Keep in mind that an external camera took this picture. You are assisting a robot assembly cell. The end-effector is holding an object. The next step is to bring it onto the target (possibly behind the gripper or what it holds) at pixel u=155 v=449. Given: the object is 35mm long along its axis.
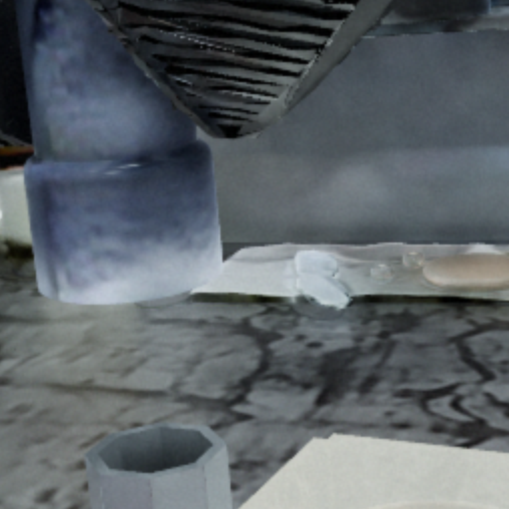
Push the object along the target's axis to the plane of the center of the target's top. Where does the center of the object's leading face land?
(149, 439)
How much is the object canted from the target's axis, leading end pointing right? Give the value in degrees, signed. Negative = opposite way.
0.1
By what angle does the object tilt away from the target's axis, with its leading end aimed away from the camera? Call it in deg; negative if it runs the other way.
0.6
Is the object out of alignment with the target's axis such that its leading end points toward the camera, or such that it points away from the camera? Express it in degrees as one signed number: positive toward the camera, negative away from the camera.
-0.6
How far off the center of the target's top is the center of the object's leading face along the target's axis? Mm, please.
19.9 mm
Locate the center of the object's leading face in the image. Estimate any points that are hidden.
(131, 276)
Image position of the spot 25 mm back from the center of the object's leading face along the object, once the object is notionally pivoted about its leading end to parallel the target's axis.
(106, 54)
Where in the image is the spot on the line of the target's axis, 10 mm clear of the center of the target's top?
(146, 367)
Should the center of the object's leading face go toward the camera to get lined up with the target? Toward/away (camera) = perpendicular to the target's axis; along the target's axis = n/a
yes
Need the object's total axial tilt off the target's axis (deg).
0.6 degrees
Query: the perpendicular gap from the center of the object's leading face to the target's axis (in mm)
3.3 mm
